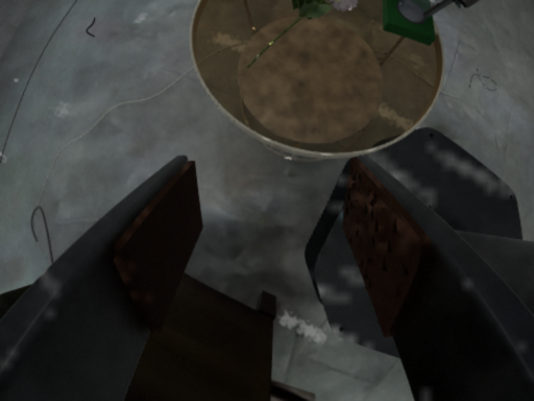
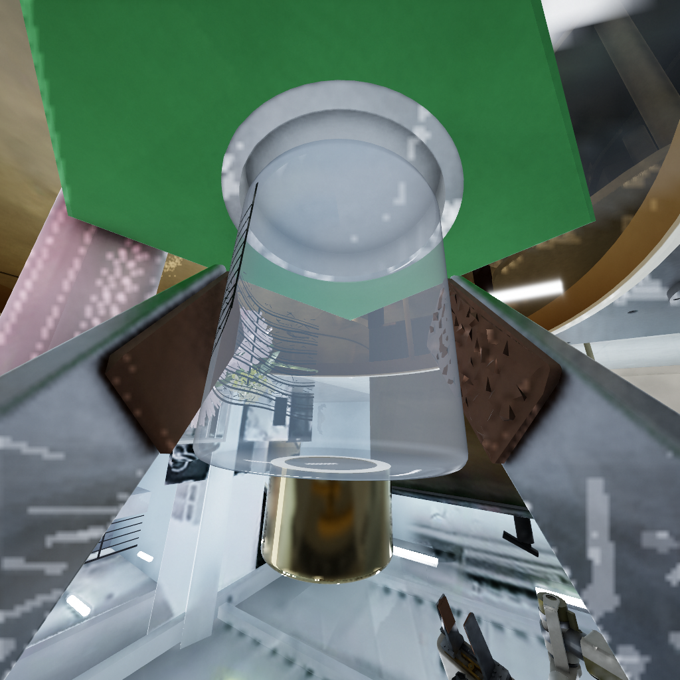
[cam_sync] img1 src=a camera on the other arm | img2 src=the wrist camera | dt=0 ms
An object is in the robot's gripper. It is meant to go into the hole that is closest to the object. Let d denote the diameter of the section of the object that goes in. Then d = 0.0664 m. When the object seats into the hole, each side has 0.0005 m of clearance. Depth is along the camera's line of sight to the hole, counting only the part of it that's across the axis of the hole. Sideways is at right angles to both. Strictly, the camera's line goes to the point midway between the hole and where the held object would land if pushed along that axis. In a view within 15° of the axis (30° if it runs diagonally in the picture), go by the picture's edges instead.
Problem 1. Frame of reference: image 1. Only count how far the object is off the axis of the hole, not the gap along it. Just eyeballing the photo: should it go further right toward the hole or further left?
It should go further right.
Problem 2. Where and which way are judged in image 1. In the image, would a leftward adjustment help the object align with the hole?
No
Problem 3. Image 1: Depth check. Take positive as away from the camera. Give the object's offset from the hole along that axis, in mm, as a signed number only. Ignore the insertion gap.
-3
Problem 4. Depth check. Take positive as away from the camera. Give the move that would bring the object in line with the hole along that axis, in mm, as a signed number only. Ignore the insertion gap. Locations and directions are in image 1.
+3
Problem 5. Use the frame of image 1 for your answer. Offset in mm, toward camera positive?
3 mm
